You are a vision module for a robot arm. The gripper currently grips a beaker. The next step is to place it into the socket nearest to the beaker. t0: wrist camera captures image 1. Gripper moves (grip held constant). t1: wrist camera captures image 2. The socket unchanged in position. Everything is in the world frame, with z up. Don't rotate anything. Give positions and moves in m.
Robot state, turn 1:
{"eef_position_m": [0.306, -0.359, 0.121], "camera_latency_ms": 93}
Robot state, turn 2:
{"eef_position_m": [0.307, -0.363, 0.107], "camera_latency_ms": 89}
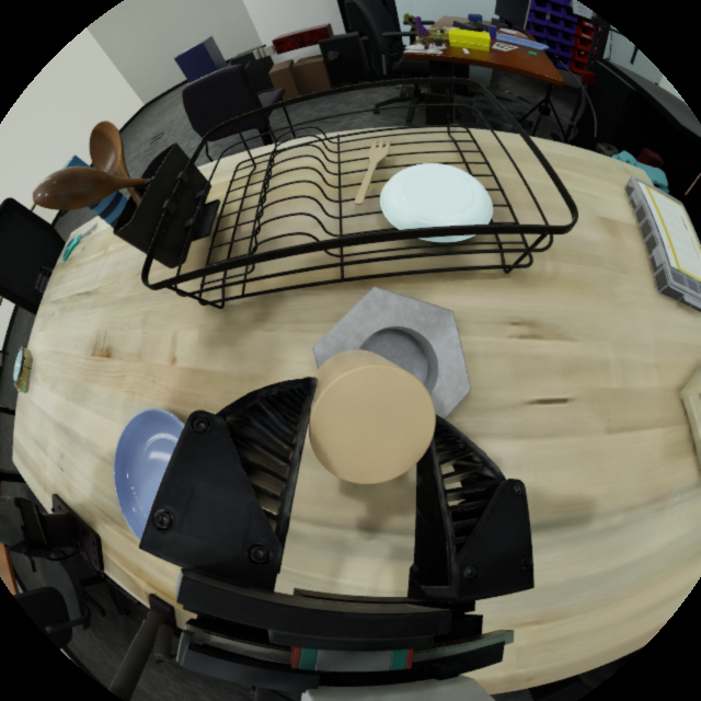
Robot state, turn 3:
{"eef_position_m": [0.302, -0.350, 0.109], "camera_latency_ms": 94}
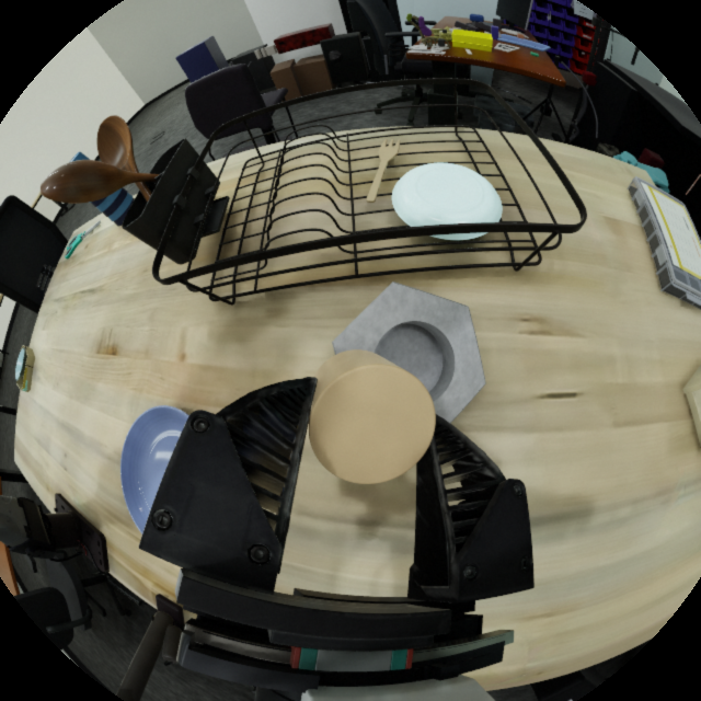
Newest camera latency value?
94 ms
